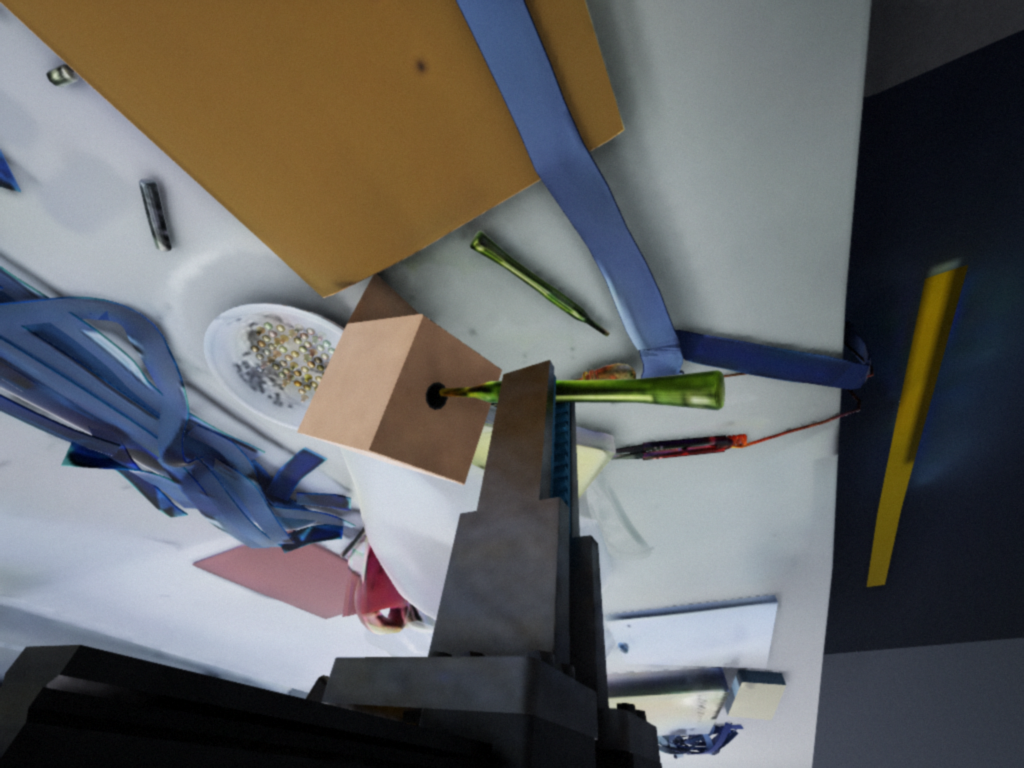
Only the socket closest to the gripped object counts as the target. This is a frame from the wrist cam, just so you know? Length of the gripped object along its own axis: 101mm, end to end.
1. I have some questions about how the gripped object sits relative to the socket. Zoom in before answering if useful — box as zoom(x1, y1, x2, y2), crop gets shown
zoom(430, 340, 530, 440)
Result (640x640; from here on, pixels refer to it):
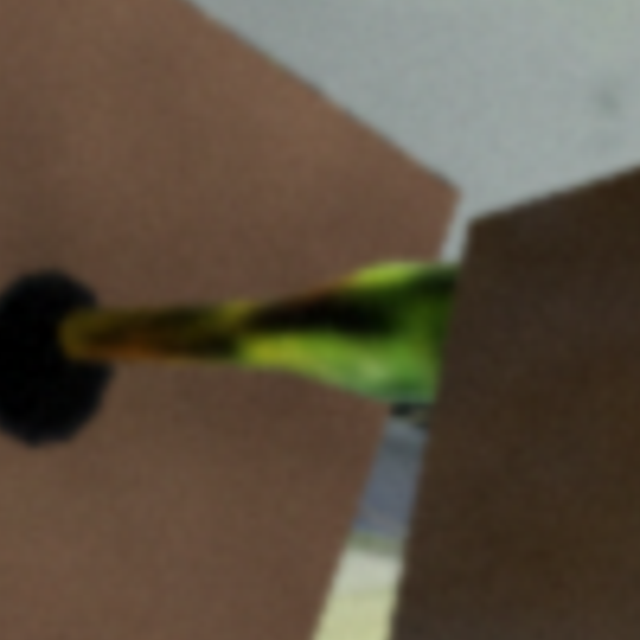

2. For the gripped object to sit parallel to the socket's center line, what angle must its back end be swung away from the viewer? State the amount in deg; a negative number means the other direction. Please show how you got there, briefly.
If it were straight, the gripped object would be seen about 39° from end-on
It's seen about 45° from end-on
Its back end leans 45 - 39 = 6° away from the viewer, so its leading end points toward the viewer
Final answer: -6

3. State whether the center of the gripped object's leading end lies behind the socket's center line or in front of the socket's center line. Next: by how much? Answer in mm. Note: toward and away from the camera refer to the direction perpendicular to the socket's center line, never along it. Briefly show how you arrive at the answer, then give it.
Leading end at [78, 334], socket at [44, 358]
Gap along the axis ≈ 2.7 mm
Pushed straight in, it lands at [50, 333]
Its miss has a component of 4.1 px away from the viewer
Scale that way ≈ 12.63 px/mm
Offset = 4.1 / 12.63 = 0.3 mm
Final answer: behind, 0.3 mm

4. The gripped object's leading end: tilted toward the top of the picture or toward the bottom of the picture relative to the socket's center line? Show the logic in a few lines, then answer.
Leading end at [78, 334]
20 mm back along its center line: [324, 332]
If it were straight, that would be at [299, 350]
The difference has a component of 20.4 px toward the top of the picture
At about 17.32 px/mm, that's 20.4 / 17.32 = 1.2 mm
Its back end leans asin(1.2 / 20) = 3° that way, so its leading end points toward the bottom of the picture
Final answer: down
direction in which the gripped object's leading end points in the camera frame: [-0.81, 0.02, 0.58]
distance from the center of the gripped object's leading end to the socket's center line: 1.7 mm
